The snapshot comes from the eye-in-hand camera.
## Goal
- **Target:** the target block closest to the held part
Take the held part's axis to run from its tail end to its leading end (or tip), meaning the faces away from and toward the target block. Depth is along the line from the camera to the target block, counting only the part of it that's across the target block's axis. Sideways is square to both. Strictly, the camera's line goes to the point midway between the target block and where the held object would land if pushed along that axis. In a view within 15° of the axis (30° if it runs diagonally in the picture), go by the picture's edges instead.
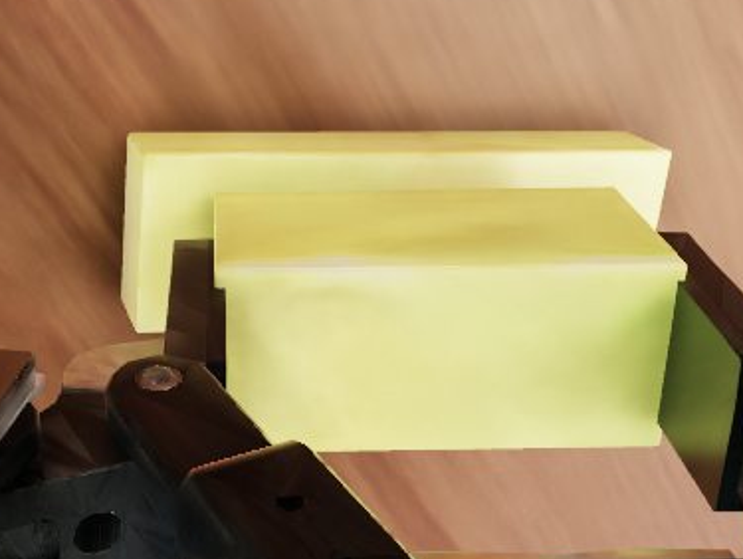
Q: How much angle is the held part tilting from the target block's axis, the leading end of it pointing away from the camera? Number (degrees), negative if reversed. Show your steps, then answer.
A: Leading end at [410, 271]
20 mm back along its center line: [432, 333]
If it were straight, that would be at [467, 325]
The difference has a component of 16.9 px towards the camera
At about 5.99 px/mm, that's 16.9 / 5.99 = 2.8 mm
Its tail end leans asin(2.8 / 20) = 8° that way, so its leading end points away from the camera
Answer: +8

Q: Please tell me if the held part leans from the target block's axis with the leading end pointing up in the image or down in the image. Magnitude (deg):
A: 11 degrees up

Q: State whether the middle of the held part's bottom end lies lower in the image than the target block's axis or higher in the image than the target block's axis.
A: Lower

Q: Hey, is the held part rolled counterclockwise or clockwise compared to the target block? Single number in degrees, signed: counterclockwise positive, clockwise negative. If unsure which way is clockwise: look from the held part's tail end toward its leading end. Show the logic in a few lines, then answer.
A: Across its leading end, its midline runs from [215, 274] to [605, 268]
Matched to the target block, that would run from [216, 258] to [603, 283]
So it's rolled about 5° counterclockwise
Answer: +5

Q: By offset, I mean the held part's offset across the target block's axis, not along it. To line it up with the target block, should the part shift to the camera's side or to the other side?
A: the other side

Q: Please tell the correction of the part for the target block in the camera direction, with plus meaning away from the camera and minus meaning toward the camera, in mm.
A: +1.8 mm

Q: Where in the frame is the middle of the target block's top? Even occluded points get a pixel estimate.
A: [413, 239]

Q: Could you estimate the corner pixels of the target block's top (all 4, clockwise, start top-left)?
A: [142, 153], [674, 149], [641, 312], [134, 336]

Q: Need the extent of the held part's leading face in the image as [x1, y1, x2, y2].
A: [214, 184, 616, 352]

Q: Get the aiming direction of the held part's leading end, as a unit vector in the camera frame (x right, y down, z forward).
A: [0.00, -0.39, 0.92]

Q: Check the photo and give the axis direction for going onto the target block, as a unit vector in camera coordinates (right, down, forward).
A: [-0.24, -0.34, 0.91]

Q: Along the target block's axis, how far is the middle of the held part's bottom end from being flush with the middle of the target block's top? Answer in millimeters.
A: 8.6 mm

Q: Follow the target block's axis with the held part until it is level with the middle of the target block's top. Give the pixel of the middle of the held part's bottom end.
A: [389, 251]

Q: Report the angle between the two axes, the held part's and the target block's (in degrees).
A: 14
